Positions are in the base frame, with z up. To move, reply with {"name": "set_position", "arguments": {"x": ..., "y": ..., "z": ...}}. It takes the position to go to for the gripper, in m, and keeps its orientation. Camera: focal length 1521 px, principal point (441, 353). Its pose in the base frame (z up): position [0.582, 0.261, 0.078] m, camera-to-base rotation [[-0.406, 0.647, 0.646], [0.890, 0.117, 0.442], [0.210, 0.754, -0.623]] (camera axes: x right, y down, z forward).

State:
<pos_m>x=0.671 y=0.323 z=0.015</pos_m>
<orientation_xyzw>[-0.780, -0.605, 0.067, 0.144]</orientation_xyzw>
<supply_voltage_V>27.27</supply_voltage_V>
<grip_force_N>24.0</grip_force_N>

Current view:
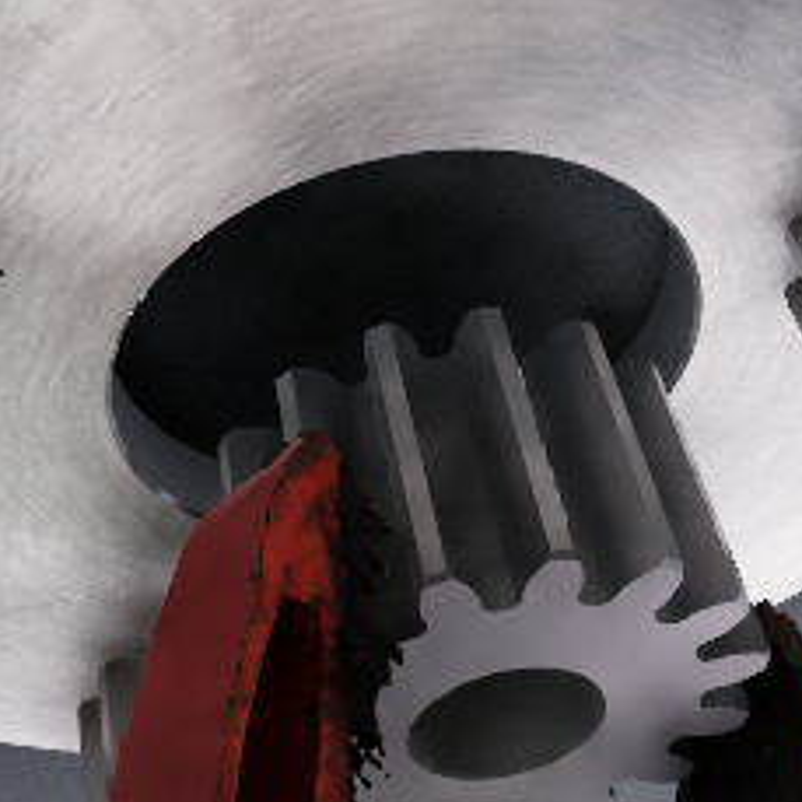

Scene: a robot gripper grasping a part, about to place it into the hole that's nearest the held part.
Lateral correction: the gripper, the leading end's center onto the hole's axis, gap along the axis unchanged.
{"name": "set_position", "arguments": {"x": 0.663, "y": 0.317, "z": 0.015}}
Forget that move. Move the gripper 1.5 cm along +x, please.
{"name": "set_position", "arguments": {"x": 0.686, "y": 0.323, "z": 0.015}}
